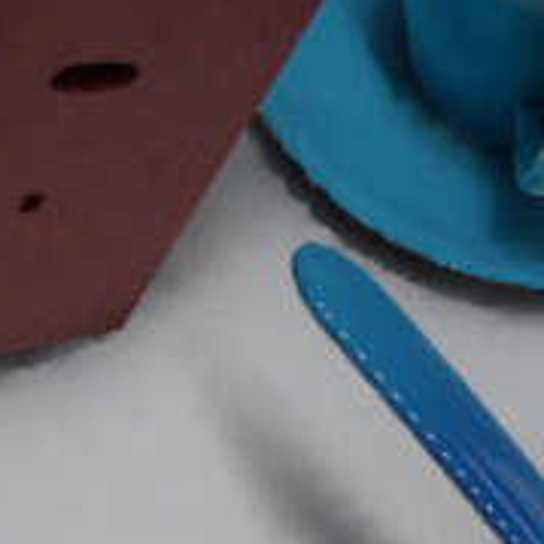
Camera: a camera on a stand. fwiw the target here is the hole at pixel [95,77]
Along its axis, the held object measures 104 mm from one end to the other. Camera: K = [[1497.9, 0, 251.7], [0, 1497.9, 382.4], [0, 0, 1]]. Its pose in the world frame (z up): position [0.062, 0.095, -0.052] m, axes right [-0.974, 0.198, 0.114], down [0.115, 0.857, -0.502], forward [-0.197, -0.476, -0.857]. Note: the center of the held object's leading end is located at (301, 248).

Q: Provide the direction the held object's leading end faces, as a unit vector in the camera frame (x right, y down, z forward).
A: [-0.63, -0.76, 0.14]

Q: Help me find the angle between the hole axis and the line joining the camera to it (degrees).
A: 56°

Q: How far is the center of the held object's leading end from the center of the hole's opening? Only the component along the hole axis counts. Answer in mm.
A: 30 mm

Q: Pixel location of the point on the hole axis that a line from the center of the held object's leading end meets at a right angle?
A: (237, 264)

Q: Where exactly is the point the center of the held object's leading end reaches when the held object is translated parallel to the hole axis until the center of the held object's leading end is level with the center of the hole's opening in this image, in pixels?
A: (160, 68)

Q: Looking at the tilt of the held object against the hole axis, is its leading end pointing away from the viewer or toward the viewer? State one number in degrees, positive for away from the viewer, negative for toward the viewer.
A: -14

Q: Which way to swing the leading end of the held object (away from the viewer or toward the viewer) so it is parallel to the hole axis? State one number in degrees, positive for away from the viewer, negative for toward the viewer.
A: 14

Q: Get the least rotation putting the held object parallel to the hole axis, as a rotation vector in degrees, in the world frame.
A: [10, 4, -8]

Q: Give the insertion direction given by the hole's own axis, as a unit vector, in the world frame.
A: [0.38, -0.93, 0.00]

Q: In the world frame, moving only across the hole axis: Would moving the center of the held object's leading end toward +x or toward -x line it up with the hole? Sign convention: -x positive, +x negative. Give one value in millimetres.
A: -8

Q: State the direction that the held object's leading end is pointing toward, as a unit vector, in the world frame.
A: [0.50, -0.85, 0.19]

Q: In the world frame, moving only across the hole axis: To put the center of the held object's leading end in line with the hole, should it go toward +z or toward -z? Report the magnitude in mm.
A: +z, 3 mm

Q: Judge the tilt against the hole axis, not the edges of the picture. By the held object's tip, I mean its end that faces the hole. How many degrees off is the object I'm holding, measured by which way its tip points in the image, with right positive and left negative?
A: -2°

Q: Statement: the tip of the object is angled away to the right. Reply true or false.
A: false

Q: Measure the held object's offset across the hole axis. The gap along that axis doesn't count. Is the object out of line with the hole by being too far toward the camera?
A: No

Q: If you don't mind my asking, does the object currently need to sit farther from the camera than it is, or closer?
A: closer

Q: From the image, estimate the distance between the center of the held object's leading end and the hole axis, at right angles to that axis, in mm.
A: 9 mm
